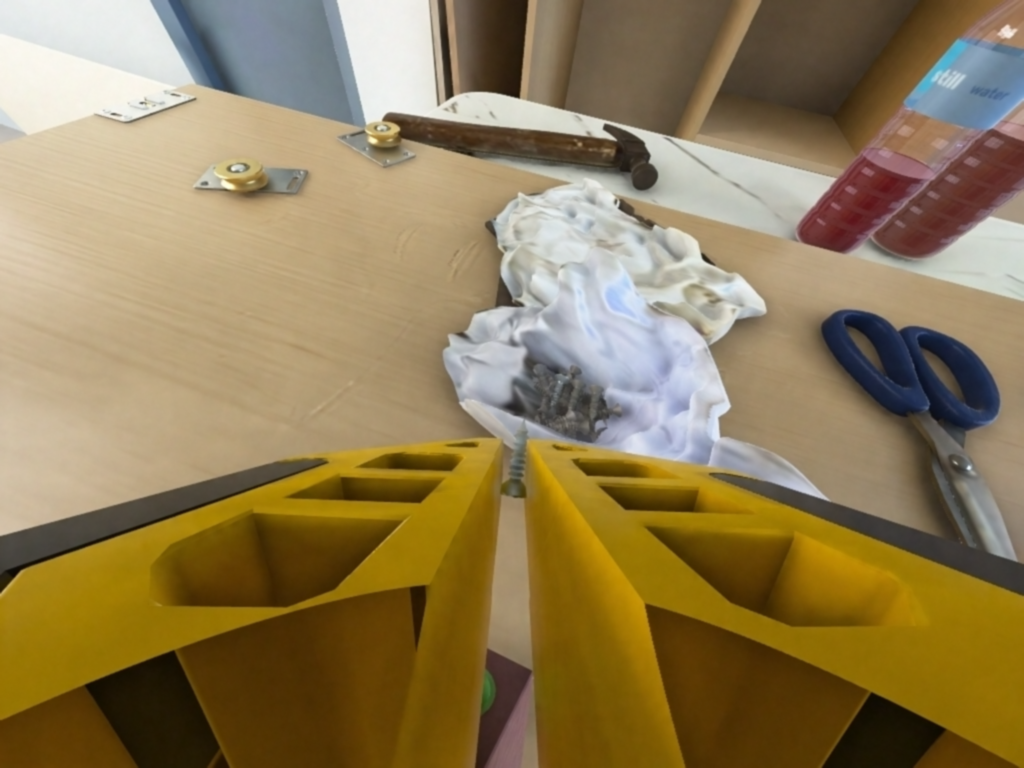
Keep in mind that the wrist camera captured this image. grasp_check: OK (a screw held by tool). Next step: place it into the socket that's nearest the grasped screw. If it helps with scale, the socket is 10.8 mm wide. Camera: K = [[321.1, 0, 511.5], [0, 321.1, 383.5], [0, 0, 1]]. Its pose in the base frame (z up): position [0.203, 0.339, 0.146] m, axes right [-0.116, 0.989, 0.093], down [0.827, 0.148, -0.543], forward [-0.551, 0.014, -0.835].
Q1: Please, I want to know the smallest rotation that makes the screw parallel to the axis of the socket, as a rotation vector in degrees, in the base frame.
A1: [0, 0, 0]
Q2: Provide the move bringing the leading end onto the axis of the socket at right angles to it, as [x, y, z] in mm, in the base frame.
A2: [3.4, -4.9, 6.2]
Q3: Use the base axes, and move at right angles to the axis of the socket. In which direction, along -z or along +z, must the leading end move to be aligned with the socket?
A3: +z
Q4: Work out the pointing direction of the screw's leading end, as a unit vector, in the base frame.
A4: [0.87, 0.00, -0.49]
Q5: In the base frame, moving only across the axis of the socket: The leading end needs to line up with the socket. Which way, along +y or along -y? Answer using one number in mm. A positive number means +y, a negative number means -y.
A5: -4.9
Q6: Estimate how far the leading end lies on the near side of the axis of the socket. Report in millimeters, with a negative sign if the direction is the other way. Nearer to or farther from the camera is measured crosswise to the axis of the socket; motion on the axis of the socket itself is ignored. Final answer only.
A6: -7.3
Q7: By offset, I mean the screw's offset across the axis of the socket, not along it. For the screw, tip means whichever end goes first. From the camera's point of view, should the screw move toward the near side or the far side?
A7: Toward the near side.
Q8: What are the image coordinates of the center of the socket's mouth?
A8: (460, 686)
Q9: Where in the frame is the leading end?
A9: (512, 495)
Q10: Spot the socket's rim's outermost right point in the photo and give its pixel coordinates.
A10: (490, 691)
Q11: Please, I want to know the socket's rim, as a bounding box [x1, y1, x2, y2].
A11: [430, 662, 490, 715]
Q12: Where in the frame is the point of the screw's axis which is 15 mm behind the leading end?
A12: (523, 425)
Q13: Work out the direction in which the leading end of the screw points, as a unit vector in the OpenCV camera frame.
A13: [-0.15, 0.99, -0.08]
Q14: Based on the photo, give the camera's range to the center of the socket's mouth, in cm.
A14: 8.1 cm
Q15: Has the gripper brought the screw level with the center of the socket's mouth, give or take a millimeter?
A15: no
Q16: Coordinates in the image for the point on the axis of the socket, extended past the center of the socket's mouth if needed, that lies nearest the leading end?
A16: (488, 502)
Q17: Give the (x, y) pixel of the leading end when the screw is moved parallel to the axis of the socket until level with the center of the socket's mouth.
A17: (489, 659)
